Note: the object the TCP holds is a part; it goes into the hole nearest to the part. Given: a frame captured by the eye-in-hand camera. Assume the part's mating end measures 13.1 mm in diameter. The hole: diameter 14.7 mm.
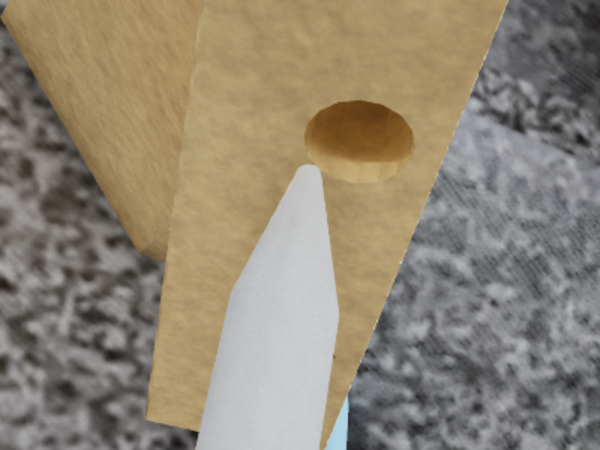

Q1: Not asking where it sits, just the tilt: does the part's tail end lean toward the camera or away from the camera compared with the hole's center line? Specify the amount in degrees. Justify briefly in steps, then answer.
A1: Leading end at (309, 172)
30 mm back along its center line: (272, 366)
If it were straight, that would be at (272, 362)
The difference has a component of 3.5 px away from the camera
At about 5.08 px/mm, that's 3.5 / 5.08 = 0.7 mm
Its tail end leans asin(0.7 / 30) = 1° that way, so its leading end points toward the camera
=> 1° away

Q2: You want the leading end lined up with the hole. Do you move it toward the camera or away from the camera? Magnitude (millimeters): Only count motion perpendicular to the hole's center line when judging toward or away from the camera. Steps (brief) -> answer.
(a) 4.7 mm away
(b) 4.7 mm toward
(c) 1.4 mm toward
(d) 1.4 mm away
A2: Leading end at (309, 172), hole at (358, 143)
Gap along the axis ≈ 11.4 mm
Pushed straight in, it lands at (321, 110)
Its miss has a component of 26.9 px toward the camera
Scale that way ≈ 5.7 px/mm
Offset = 26.9 / 5.7 = 4.7 mm
=> a

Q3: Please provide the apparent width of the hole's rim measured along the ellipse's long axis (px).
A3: 110

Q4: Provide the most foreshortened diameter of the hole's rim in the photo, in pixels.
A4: 81

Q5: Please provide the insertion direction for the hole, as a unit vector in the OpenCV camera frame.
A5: [0.21, -0.84, 0.50]
